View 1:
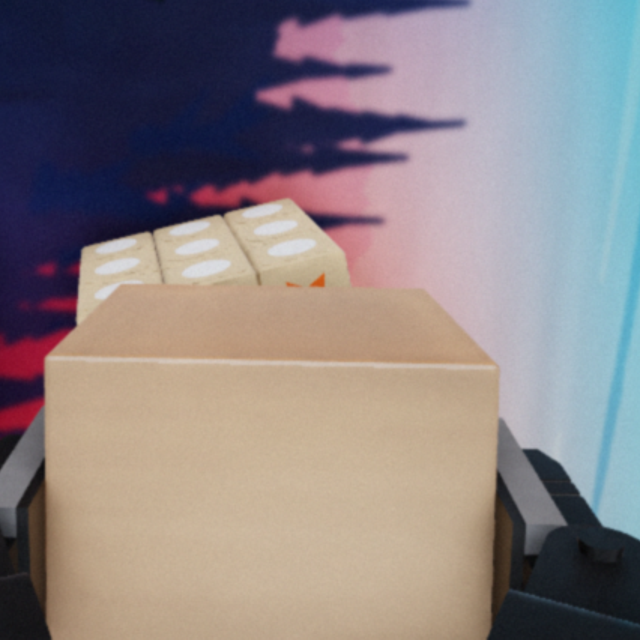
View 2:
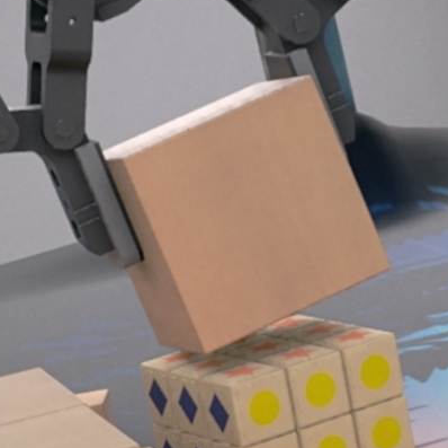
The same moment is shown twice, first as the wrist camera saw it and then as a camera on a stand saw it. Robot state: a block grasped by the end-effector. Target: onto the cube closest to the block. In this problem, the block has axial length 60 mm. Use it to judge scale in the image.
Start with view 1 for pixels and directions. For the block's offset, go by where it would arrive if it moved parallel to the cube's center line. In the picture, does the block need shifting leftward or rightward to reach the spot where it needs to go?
It needs shifting leftward.

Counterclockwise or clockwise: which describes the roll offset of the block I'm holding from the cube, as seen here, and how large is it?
Clockwise, 13.3°.

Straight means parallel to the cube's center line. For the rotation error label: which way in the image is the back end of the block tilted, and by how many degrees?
Left, 7.5°

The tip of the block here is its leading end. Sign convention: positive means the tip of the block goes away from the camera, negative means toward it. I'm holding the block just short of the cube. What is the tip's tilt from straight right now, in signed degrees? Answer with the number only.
10.6

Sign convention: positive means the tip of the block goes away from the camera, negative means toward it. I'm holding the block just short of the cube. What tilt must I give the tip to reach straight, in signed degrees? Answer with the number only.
-10.6

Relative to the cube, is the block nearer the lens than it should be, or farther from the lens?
Farther

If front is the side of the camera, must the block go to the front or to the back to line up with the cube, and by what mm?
To the front, 2.5 mm.

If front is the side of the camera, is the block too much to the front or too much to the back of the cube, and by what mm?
Too much to the back, 2.5 mm.
